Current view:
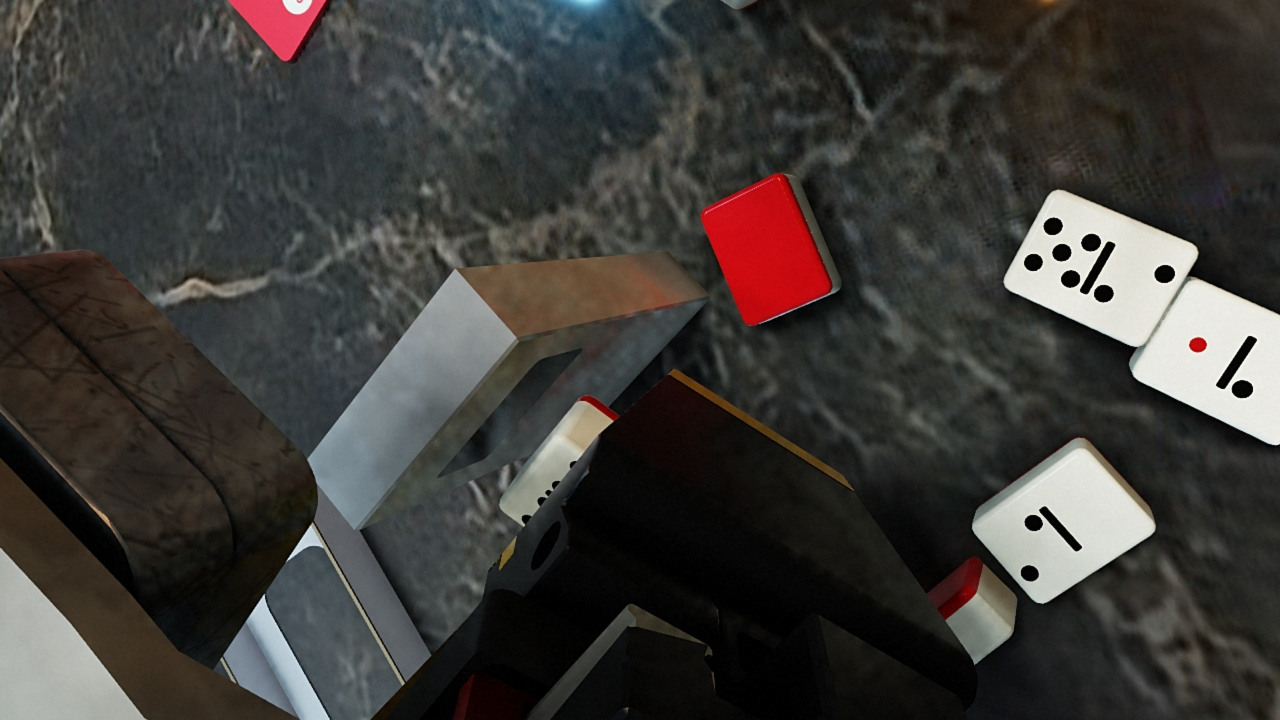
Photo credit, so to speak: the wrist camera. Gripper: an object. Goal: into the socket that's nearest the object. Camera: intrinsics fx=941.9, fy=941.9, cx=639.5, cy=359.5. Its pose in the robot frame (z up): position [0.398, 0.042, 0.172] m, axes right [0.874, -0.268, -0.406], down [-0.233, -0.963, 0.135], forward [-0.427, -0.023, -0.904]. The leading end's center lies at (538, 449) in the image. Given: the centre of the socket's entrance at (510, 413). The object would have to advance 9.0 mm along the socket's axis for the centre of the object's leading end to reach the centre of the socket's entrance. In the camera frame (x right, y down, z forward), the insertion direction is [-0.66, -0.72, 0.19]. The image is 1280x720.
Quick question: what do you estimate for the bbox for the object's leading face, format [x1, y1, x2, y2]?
[493, 388, 586, 507]
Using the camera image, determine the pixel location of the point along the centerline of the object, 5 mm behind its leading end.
(560, 465)
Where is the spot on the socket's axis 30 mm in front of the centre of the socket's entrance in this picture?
(614, 532)
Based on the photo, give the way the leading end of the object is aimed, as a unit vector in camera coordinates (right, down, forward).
[-0.80, -0.60, -0.08]
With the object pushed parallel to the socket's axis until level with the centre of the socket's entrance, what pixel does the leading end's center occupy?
(508, 414)
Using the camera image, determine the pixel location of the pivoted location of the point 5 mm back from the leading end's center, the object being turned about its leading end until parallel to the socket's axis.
(555, 469)
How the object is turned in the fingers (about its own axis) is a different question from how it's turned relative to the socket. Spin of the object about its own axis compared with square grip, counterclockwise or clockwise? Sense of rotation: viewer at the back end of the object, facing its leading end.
counterclockwise
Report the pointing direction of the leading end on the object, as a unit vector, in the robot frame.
[-0.52, 0.79, 0.31]
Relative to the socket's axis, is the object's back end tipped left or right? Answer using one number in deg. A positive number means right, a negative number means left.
13
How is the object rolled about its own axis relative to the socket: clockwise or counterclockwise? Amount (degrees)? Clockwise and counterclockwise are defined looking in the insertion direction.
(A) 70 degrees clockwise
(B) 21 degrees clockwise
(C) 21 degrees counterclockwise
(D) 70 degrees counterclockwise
C
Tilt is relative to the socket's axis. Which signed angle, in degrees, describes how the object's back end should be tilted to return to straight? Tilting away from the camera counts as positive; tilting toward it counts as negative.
-14°
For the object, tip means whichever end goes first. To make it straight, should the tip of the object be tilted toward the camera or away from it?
The tip should be tilted 14° away from the camera.
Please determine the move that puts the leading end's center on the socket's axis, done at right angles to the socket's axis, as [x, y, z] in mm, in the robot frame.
[0.3, 0.2, -0.3]
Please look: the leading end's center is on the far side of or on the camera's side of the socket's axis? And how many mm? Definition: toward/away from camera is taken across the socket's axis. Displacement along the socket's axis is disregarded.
0.0 mm
